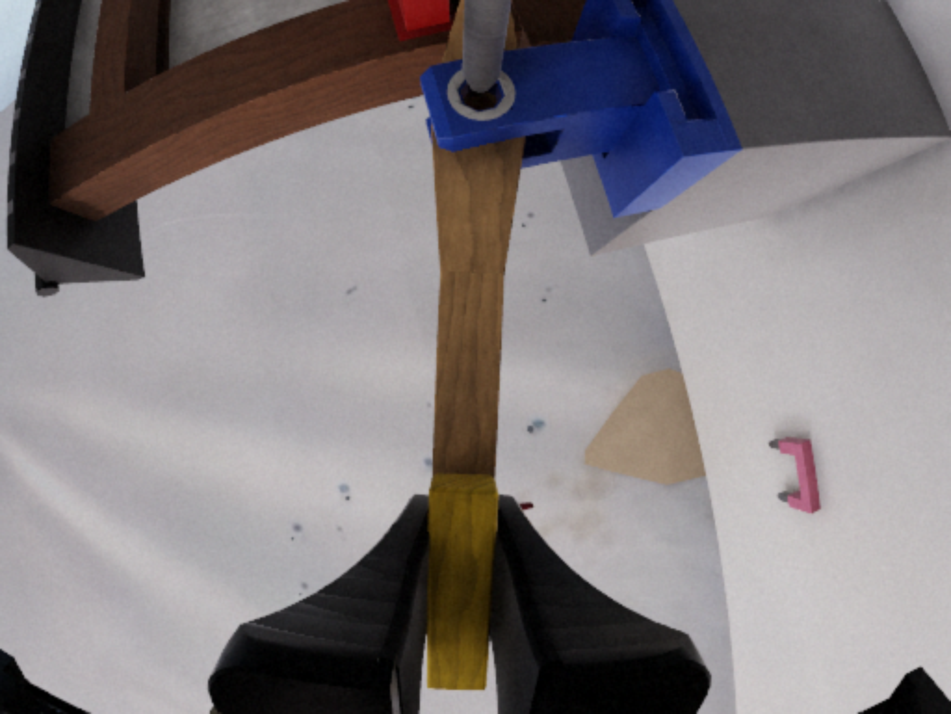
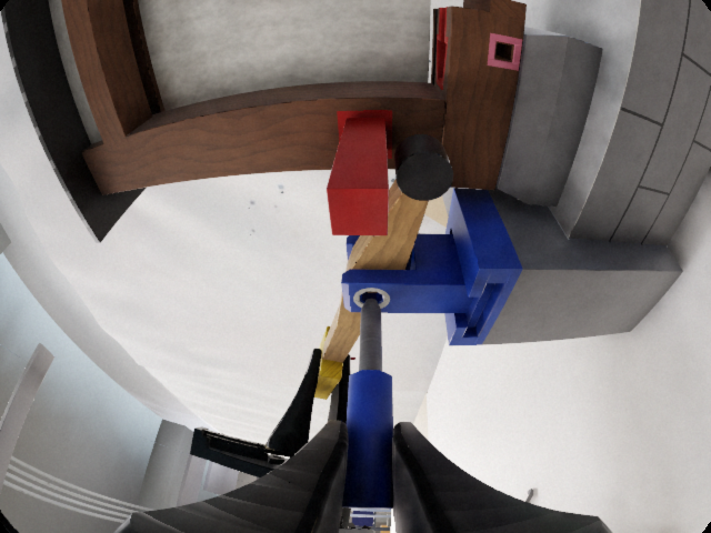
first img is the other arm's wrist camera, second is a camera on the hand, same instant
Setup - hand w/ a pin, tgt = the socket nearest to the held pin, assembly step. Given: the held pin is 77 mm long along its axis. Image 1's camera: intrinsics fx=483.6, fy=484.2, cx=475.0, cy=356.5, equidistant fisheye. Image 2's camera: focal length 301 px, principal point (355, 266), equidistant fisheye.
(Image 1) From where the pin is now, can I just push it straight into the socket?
Not yet. Swing the pin's back end 4 degrees toward the viewer, pivoting on its leading end. Shift the pin 1 mm toward the viewer. Then push it straight in.
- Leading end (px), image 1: (480, 85)
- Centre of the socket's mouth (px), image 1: (481, 91)
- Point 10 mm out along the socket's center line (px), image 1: (483, 67)
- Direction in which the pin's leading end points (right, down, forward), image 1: [-0.04, 0.07, 1.00]
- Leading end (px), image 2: (371, 301)
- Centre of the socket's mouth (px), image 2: (371, 299)
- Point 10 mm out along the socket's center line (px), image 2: (371, 319)
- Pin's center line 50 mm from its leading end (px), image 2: (369, 423)
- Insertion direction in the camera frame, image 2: [0.05, -0.73, 0.68]
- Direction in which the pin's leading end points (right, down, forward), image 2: [0.04, -0.68, 0.73]
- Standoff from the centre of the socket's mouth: 2 mm
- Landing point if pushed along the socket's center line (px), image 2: (371, 298)
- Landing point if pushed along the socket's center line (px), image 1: (479, 89)
